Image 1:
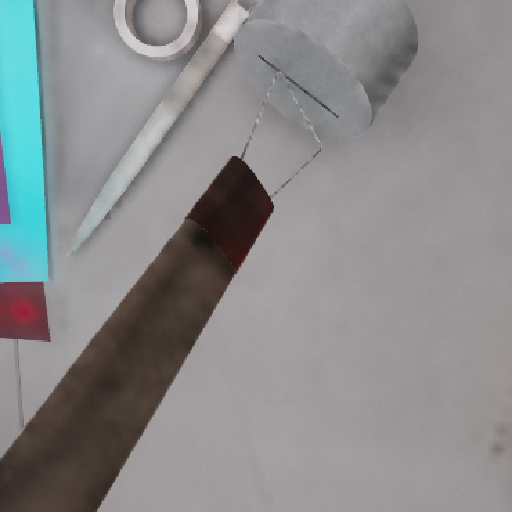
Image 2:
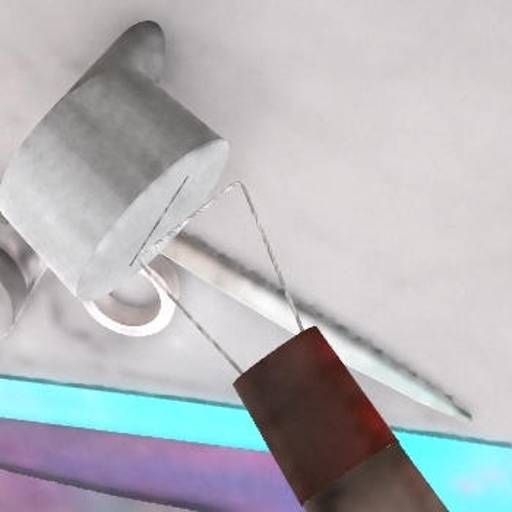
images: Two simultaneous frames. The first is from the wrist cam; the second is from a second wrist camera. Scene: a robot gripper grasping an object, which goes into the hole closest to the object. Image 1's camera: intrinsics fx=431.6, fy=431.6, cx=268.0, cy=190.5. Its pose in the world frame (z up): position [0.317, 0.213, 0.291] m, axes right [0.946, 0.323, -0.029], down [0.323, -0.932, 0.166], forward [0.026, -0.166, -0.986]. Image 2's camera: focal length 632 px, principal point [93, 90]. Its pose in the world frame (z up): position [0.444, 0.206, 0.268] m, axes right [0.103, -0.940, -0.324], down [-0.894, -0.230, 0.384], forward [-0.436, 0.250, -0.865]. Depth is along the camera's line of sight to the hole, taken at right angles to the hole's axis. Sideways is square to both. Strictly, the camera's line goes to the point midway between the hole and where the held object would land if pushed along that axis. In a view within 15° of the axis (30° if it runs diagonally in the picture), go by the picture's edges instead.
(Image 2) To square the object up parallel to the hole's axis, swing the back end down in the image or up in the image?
Up
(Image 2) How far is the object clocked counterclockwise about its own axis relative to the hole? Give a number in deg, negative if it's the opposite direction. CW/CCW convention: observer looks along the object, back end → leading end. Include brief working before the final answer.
Across its leading end, its midline runs from [136, 256] to [237, 178]
Matched to the hole, that would run from [158, 260] to [217, 171]
So it's rolled about 30° clockwise
=> -30
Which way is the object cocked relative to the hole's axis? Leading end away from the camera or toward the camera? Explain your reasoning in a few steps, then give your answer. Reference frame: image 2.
If it were straight, the object would be seen about 78° from end-on
It's seen about 60° from end-on
Its back end leans 78 - 60 = 18° toward the camera, so its leading end points away from the camera
=> Away
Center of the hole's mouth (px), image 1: [298, 86]
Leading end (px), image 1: [302, 109]
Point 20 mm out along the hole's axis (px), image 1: [272, 121]
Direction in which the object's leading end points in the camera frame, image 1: [0.43, -0.68, 0.60]
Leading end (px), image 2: [186, 218]
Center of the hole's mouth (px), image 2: [157, 223]
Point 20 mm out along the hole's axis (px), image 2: [203, 268]
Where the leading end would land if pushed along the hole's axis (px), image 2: [172, 205]
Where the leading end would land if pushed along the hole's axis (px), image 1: [310, 99]
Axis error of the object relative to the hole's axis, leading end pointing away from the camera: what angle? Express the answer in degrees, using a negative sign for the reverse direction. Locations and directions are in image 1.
23
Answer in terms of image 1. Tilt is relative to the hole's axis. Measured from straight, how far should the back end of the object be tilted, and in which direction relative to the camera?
23°, away from the camera
